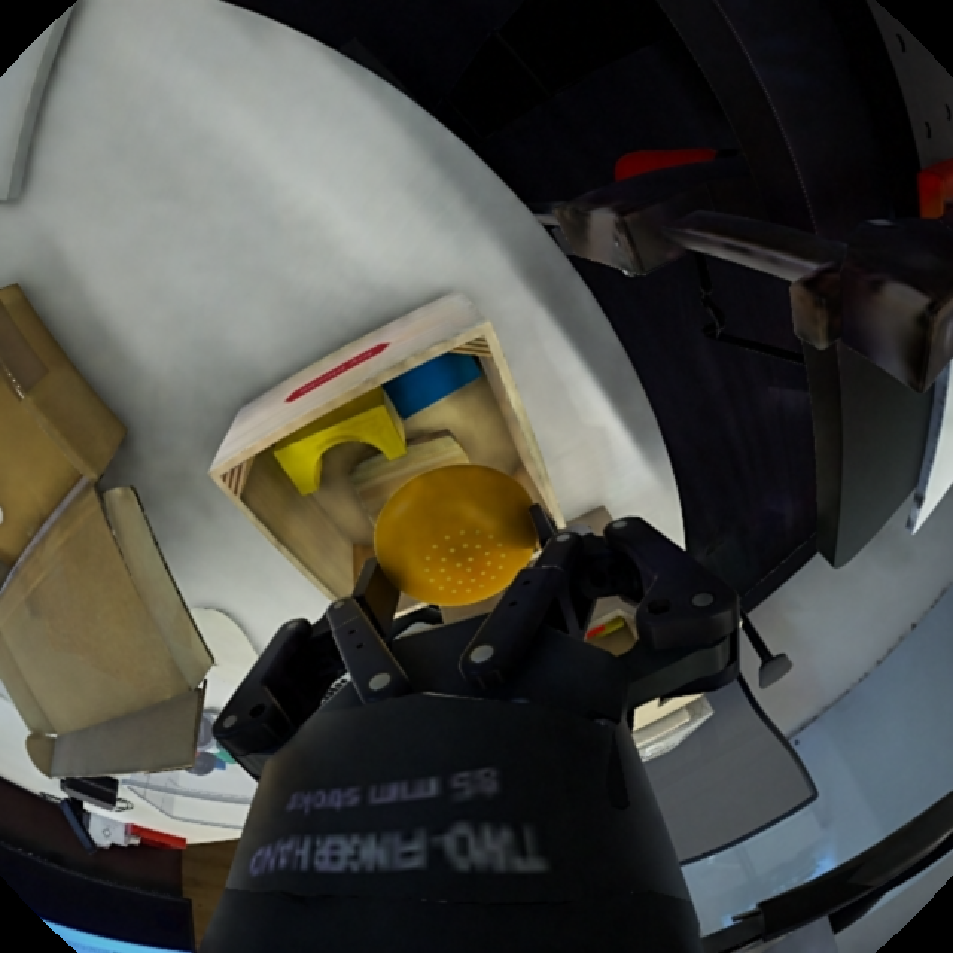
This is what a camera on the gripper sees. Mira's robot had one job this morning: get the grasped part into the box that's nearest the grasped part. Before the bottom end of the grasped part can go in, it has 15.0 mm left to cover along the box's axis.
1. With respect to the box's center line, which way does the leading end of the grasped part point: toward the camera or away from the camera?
Away
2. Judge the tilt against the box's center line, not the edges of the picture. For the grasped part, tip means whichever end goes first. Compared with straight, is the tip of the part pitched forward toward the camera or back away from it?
The tip is pitched back away from the camera.
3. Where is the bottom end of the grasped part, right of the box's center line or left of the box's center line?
Right
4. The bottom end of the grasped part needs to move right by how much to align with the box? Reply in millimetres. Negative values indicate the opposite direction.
-18.6
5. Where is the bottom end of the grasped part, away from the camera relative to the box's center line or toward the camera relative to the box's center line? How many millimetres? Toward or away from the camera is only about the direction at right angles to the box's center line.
3.9 mm away
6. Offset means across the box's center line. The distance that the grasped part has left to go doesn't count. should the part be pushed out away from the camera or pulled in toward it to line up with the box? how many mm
pulled in toward the camera, 3.9 mm
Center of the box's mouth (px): [409, 514]
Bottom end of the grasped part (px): [456, 533]
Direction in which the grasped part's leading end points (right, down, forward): [-0.22, -0.47, 0.85]
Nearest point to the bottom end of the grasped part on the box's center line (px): [412, 536]
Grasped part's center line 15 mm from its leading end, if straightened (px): [463, 557]
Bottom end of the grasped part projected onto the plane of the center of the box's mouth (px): [449, 511]
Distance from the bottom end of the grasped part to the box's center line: 19.0 mm
